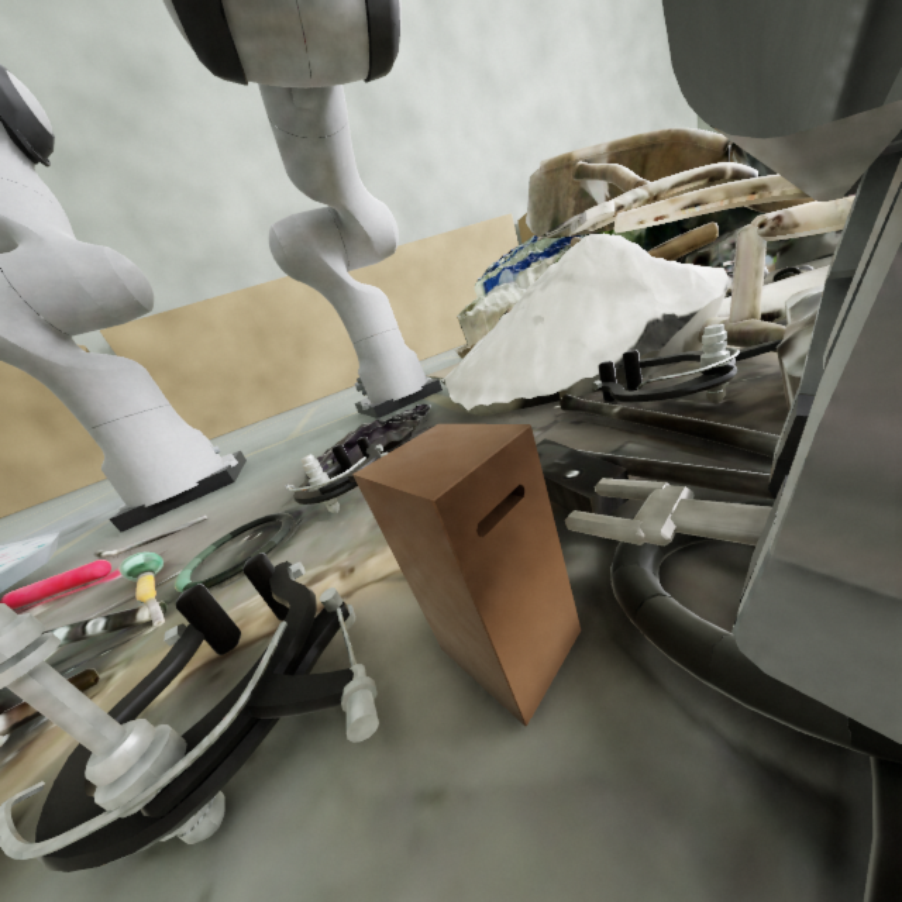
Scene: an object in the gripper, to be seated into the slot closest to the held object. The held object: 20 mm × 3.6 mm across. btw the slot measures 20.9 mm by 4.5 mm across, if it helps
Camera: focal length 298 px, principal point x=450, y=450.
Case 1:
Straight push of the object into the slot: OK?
Not yet. Swing the object's back end 4 deg toward the bottom of the picture and 4 deg away from the viewer, pivoting on its leading end. Roll it 3 deg anticlockwise, as seen from its back end. Move the object 7 mm toward the bottom of the picture and 7 mm toward the viewer. Then slide it straight in.

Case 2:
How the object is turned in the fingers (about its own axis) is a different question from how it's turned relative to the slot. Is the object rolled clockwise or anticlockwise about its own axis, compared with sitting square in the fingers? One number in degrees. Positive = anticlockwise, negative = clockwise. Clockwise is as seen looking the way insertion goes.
-1

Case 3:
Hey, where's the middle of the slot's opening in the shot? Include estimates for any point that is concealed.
x=502, y=509

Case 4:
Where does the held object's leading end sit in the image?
x=583, y=502

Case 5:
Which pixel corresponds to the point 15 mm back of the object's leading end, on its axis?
x=655, y=511

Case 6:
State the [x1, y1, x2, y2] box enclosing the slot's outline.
[477, 484, 524, 537]

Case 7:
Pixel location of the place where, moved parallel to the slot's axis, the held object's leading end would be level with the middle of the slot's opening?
x=521, y=489

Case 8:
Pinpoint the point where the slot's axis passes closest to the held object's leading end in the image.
x=565, y=526
